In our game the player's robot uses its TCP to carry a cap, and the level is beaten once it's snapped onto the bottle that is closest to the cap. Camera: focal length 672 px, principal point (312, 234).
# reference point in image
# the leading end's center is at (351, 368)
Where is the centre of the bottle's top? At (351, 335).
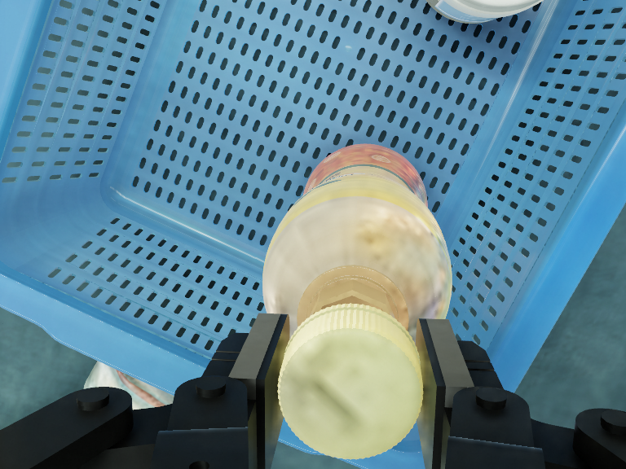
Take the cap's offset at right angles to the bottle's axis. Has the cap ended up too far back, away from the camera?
No
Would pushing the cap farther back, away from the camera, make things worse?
No
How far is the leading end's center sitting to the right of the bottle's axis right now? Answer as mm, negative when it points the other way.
0.5
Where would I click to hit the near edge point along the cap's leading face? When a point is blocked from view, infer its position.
(355, 302)
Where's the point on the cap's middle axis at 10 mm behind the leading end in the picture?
(350, 387)
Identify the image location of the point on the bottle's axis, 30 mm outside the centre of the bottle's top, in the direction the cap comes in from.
(348, 383)
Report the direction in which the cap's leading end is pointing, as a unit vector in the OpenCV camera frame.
[0.07, -0.20, 0.98]
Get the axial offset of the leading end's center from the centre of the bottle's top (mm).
30.3 mm
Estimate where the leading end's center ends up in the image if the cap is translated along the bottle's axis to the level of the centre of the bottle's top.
(353, 321)
